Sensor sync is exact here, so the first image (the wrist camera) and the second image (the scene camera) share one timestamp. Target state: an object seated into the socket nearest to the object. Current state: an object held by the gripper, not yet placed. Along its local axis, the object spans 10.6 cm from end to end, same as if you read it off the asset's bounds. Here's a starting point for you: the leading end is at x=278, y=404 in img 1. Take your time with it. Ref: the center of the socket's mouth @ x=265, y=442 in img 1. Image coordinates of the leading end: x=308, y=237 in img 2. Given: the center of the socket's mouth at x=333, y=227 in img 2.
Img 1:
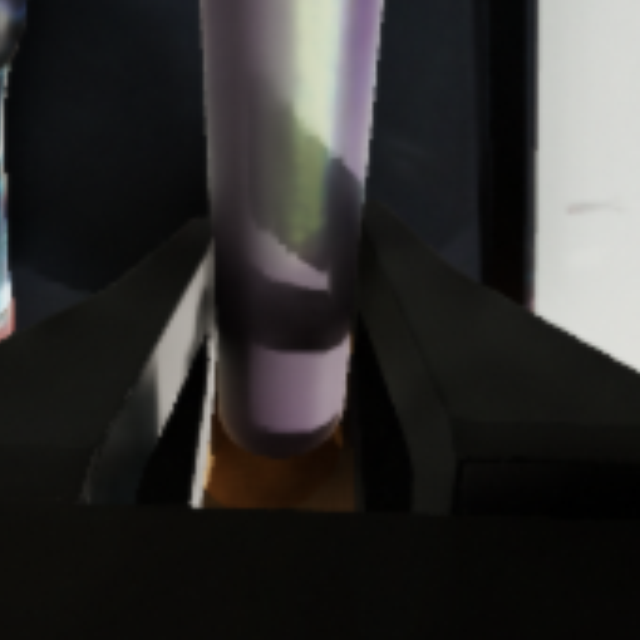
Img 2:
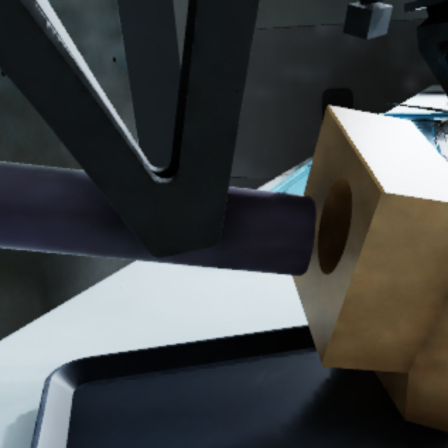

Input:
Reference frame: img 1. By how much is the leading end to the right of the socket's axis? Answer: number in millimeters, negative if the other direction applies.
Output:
3.0

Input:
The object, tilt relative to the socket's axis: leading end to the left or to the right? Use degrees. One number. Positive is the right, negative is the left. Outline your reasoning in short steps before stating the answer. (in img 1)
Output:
Leading end at x=278, y=404
50 mm back along its center line: x=286, y=157
If it were straight, that would be at x=228, y=178
The difference has a component of 60.9 px to the right
At about 9.44 px/mm, that's 60.9 / 9.44 = 6.5 mm
Its back end leans asin(6.5 / 50) = 7° that way, so its leading end points to the left
So: -7

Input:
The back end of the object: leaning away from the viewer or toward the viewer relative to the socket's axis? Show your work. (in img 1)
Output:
Leading end at x=278, y=404
50 mm back along its center line: x=286, y=157
If it were straight, that would be at x=228, y=178
The difference has a component of 10.7 px away from the viewer
At about 7.36 px/mm, that's 10.7 / 7.36 = 1.5 mm
Its back end leans asin(1.5 / 50) = 2° that way, so its leading end points toward the viewer
So: Away

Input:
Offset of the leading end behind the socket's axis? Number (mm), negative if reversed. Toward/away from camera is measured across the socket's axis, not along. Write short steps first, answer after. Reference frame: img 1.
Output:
Img 1: leading end at x=278, y=404, socket at x=265, y=442
Img 2: leading end at x=308, y=237, socket at x=333, y=227
Let g be the gap along the axis, d the offset away from img 1's camera, and s the offset to the right in img 1
s ≈ 3.0 mm
In img 1 it looks 4.5 mm out along the axis: 0.47 g + 0.88 d - 0.02 s = 4.5
In img 2 it looks 5.3 mm out along the axis: 0.94 g - 0.01 d + 0.33 s = 5.3
Solving: g = 4.6 mm, d = 2.7 mm
So: 2.7
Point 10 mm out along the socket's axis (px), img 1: x=256, y=408
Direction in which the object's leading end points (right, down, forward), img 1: [-0.05, 0.59, 0.81]
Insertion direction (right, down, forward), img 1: [0.07, 0.54, 0.84]
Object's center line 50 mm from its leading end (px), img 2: x=80, y=215
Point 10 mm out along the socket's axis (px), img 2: x=290, y=221
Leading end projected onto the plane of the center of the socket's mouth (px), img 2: x=327, y=239
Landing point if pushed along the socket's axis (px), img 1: x=282, y=420
